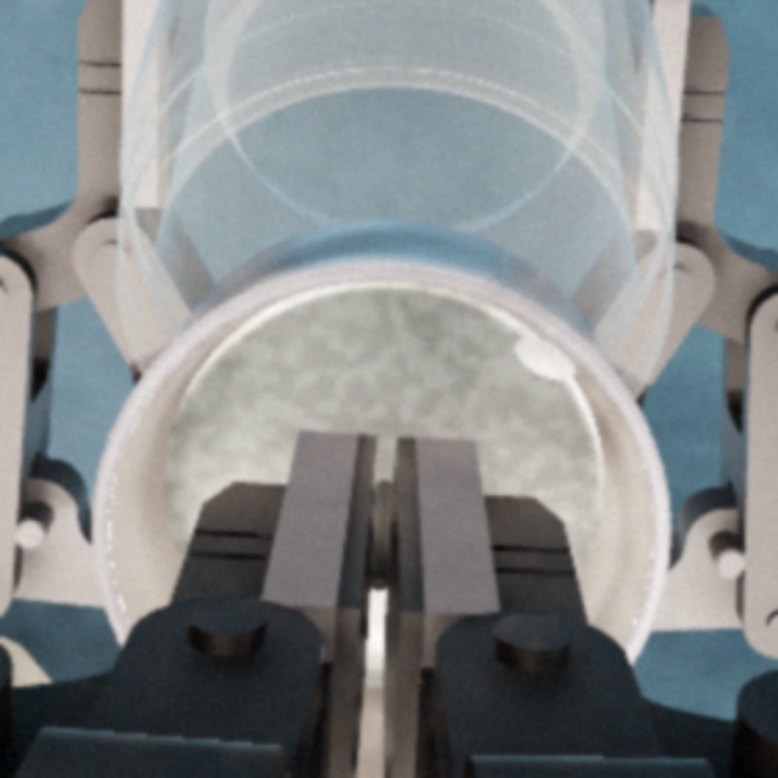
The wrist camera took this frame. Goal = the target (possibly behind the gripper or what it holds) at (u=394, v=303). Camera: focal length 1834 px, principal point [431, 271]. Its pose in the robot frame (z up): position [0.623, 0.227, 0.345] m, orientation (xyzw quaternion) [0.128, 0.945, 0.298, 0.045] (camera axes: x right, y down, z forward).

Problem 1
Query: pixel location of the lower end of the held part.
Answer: [386, 451]
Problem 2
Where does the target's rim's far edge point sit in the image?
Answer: [386, 488]
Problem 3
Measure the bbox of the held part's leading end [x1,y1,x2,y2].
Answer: [146, 218, 626, 668]
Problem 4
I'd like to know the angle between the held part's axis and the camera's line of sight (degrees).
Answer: 21°
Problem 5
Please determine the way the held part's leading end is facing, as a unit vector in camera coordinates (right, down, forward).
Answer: [0.00, -0.27, 0.96]
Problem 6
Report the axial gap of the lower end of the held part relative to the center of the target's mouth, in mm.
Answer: 25.2 mm
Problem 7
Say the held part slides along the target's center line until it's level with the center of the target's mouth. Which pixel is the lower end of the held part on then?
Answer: [393, 301]
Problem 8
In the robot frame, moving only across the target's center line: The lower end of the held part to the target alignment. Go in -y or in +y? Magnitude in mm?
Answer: +y, 0.3 mm
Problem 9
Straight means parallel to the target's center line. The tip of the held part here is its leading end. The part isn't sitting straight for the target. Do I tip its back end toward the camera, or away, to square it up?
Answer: Away
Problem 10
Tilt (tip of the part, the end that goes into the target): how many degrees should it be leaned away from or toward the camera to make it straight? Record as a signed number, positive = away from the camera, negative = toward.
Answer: -19°
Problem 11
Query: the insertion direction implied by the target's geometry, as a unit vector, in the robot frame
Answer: [0.00, 0.00, -1.00]
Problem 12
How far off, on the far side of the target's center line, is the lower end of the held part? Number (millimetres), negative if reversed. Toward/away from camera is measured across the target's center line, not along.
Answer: -0.2
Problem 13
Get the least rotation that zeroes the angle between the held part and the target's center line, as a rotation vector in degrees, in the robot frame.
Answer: [-18, 6, 0]
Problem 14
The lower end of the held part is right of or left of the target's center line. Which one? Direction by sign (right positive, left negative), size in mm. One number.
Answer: -0.2
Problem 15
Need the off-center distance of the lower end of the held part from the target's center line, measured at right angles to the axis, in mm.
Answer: 0.3 mm
